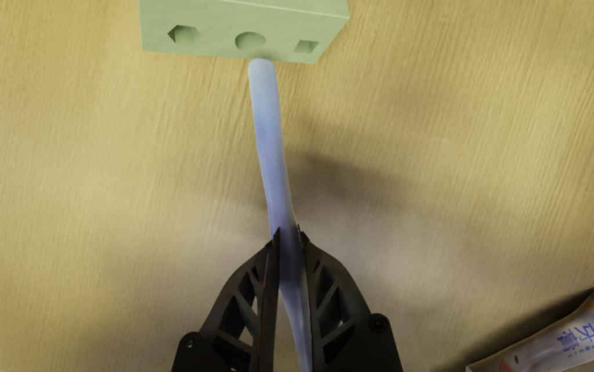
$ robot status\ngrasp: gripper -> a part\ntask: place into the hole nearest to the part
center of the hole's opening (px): (249, 41)
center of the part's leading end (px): (259, 62)
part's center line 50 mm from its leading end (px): (272, 152)
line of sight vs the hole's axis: 56 deg
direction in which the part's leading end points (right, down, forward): [-0.14, -0.97, 0.18]
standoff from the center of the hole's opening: 16.4 mm
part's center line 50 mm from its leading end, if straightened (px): (273, 153)
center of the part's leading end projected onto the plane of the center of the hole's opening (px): (255, 34)
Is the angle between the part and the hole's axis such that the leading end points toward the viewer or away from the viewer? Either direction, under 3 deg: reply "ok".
ok
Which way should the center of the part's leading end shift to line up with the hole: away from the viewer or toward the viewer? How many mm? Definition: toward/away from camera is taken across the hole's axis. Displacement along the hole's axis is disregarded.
away, 5.7 mm
